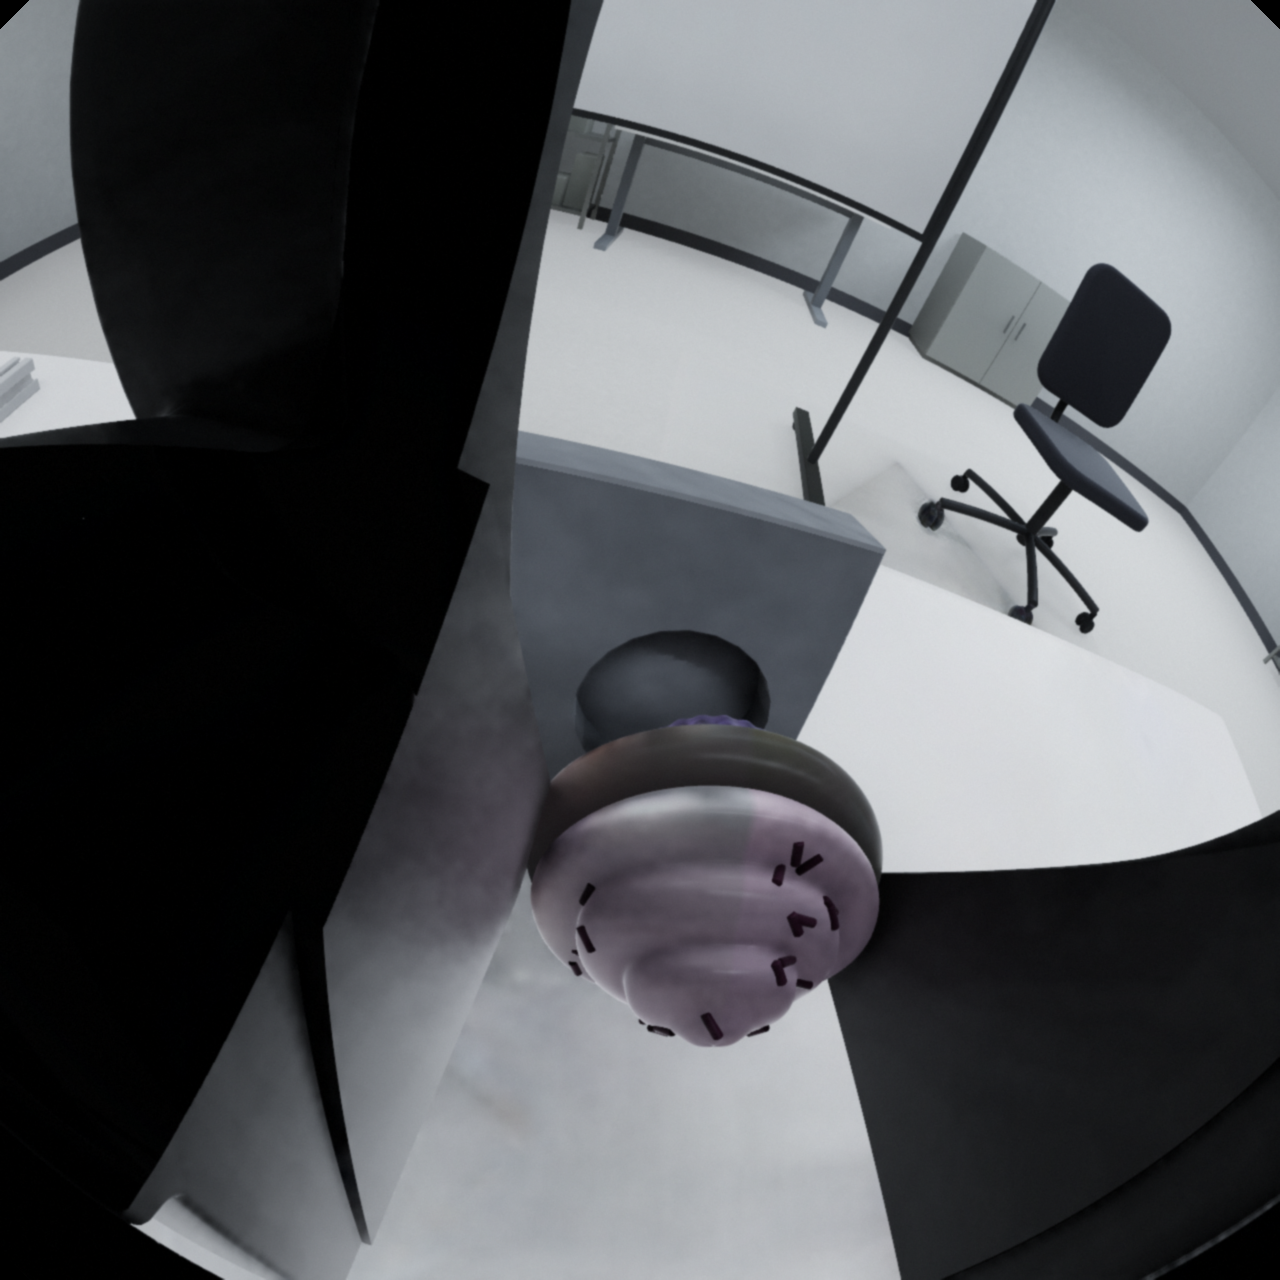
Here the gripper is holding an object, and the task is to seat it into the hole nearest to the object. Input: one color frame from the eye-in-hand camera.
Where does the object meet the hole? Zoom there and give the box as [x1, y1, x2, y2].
[200, 490, 990, 1280]
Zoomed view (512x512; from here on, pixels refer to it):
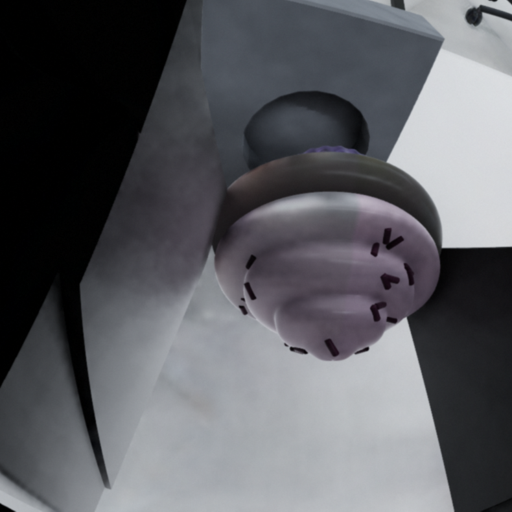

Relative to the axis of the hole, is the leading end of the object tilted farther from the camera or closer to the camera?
farther

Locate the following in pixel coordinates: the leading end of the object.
(329, 187)

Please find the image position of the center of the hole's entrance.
(306, 146)

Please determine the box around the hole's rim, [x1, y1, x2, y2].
[241, 90, 369, 192]

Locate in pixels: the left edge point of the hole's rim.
(243, 157)

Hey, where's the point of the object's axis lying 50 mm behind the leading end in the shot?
(332, 347)

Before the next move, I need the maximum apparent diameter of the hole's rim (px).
129 px

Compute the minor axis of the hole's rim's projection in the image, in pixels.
101 px

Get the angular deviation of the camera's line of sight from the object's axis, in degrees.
39°

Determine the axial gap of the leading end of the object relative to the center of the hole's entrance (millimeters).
19.6 mm

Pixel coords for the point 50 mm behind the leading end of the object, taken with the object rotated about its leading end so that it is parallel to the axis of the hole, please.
(360, 355)

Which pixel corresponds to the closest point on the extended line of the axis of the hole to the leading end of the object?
(312, 189)

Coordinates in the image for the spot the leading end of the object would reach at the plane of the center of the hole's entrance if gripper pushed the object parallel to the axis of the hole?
(321, 144)
